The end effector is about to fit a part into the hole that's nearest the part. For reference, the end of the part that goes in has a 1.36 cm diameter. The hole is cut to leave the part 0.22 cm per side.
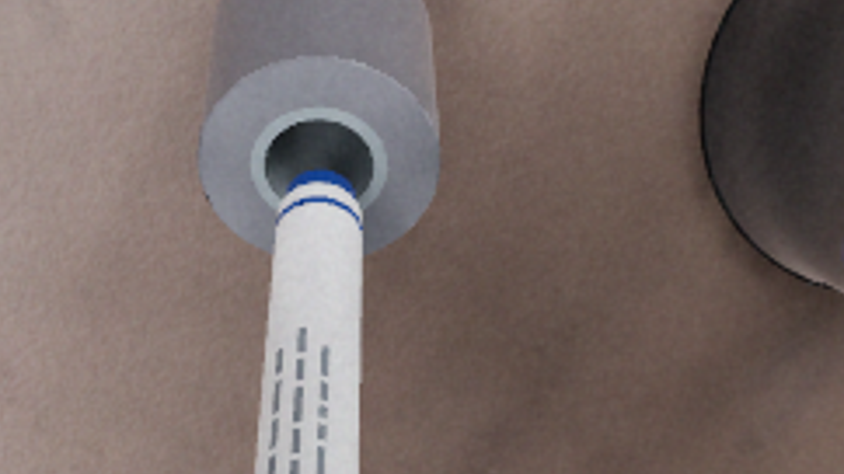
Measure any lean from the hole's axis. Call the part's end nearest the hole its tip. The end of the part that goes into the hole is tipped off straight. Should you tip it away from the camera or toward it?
away
